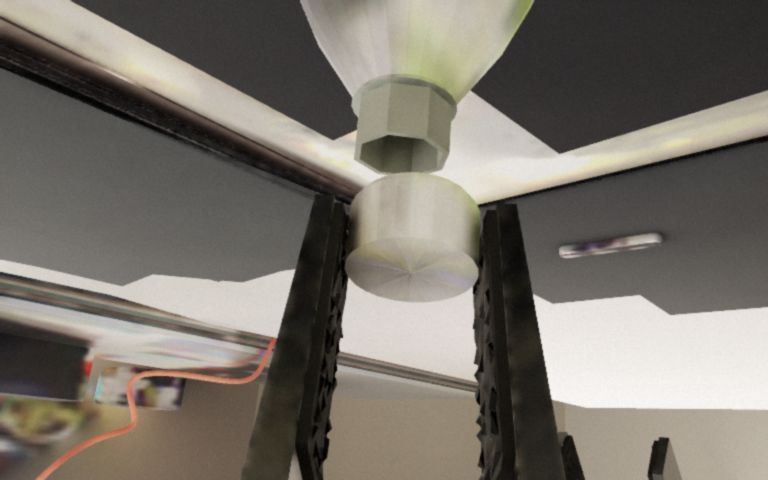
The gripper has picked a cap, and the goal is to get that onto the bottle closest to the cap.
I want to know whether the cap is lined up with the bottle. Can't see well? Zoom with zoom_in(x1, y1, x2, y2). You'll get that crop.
zoom_in(270, 40, 560, 330)
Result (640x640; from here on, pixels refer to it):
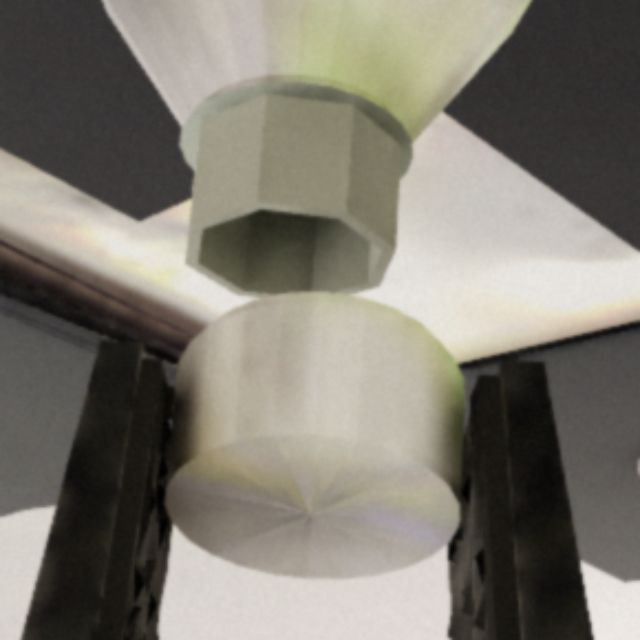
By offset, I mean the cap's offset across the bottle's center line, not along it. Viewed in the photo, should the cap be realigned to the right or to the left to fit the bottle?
Left
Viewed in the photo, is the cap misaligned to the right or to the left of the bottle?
Right
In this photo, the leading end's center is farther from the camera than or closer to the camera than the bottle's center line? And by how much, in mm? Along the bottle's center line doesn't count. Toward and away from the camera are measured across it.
4 mm closer
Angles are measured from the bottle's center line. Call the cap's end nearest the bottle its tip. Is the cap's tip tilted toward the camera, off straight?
No.
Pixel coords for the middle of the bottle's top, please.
(288,256)
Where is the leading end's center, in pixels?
(320,372)
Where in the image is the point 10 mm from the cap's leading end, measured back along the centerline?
(315,456)
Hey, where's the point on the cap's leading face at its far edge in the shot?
(313,444)
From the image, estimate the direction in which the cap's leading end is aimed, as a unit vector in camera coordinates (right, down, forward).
[0.08, -0.85, 0.53]
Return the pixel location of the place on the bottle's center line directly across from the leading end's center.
(279,384)
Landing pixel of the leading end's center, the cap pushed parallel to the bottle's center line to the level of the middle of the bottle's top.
(329,241)
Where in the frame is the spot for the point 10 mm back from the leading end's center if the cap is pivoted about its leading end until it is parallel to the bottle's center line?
(314,465)
